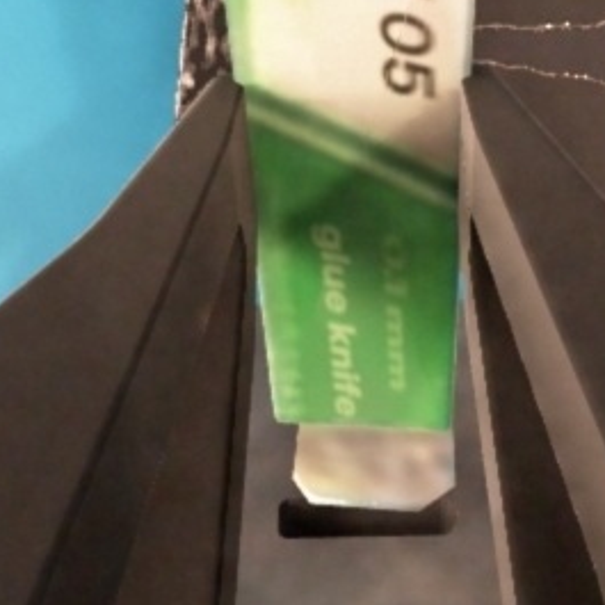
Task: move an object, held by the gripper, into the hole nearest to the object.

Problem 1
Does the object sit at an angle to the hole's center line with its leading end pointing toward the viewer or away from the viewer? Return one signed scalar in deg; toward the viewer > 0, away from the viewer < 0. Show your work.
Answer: If it were straight, the object would be seen about 42° from end-on
It's seen about 33° from end-on
Its back end leans 42 - 33 = 9° toward the viewer, so its leading end points away from the viewer
So: -9

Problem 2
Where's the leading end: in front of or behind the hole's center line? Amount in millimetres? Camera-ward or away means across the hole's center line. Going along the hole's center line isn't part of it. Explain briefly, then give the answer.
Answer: Leading end at (369, 508), hole at (368, 516)
Gap along the axis ≈ 4.2 mm
Pushed straight in, it lands at (369, 532)
Its miss has a component of 16.2 px toward the viewer
Scale that way ≈ 6.3 px/mm
Offset = 16.2 / 6.3 = 2.6 mm
So: in front, 2.6 mm
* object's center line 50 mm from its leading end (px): (365, 224)
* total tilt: 9°
